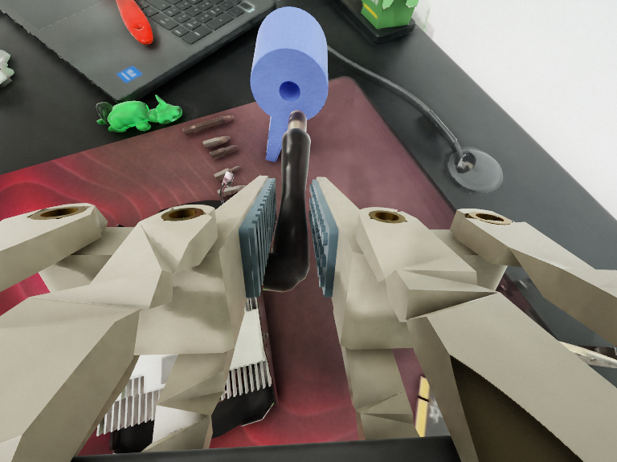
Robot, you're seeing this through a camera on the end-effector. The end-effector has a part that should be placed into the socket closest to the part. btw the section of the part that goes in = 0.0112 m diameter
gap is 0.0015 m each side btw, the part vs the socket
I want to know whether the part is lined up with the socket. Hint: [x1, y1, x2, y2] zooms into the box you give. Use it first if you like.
[220, 50, 350, 180]
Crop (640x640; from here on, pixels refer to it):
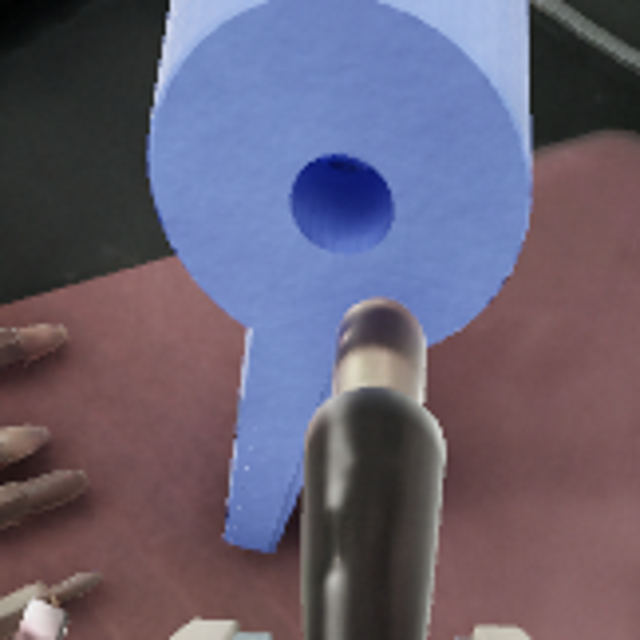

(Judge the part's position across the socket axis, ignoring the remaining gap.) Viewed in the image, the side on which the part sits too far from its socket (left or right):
Right

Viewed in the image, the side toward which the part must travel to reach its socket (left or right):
Left

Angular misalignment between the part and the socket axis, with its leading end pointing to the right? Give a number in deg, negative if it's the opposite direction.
1

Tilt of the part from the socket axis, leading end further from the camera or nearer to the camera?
Further

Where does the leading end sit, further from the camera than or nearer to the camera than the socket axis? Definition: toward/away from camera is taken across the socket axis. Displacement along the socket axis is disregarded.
Nearer
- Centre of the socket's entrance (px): [342, 207]
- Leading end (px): [381, 333]
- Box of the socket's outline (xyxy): [289, 154, 394, 255]
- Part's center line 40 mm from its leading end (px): [366, 549]
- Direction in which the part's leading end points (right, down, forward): [0.01, -0.86, 0.52]
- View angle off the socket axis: 36°
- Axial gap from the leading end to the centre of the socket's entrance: 24 mm
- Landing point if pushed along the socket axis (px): [387, 198]
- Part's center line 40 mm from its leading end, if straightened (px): [369, 596]
